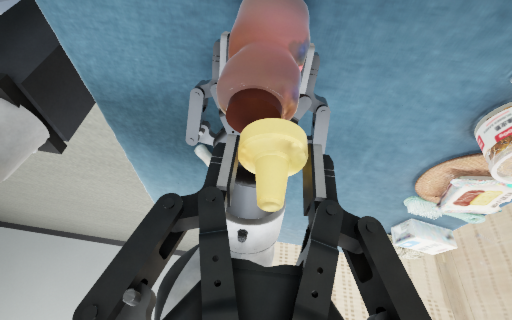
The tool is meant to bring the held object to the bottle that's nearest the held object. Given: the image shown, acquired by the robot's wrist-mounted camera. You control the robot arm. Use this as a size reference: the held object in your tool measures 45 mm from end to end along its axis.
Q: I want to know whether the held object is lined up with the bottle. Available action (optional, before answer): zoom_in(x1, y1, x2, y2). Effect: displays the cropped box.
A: zoom_in(190, 40, 370, 220)
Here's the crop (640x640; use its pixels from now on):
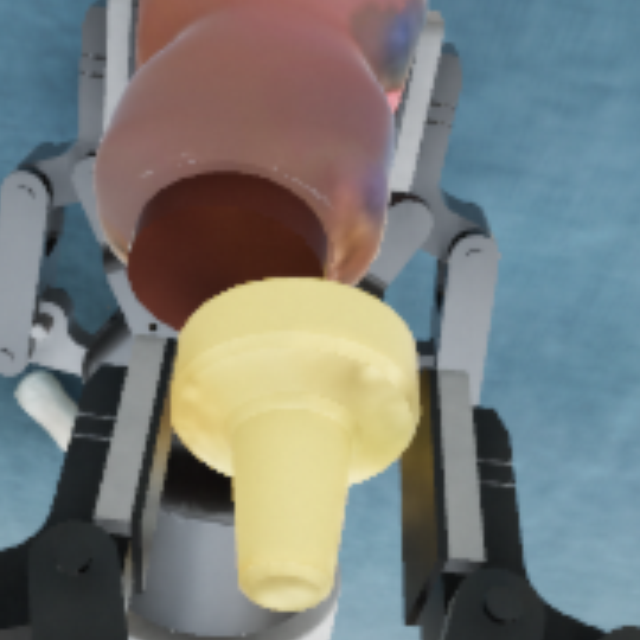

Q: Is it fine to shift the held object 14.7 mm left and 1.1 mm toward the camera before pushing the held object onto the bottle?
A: No. Swing the held object's tail end 3° left, pivoting on its leading end. Then make that move, and push it straight on.

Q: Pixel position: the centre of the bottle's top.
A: [225, 283]

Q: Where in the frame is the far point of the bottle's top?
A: [218, 346]

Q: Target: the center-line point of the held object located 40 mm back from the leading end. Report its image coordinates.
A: [283, 567]

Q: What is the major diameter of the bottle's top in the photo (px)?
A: 200 px

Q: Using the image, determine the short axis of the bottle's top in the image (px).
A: 137 px

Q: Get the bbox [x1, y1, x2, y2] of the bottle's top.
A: [126, 206, 325, 347]

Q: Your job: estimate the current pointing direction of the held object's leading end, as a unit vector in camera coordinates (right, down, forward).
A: [0.08, -0.81, 0.58]

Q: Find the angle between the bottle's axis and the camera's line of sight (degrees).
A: 47°

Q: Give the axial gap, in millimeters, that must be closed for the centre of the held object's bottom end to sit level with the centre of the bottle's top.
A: 14.6 mm

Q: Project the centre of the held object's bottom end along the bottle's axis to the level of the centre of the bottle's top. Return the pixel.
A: [304, 300]

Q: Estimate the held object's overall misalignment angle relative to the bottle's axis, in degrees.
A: 3°
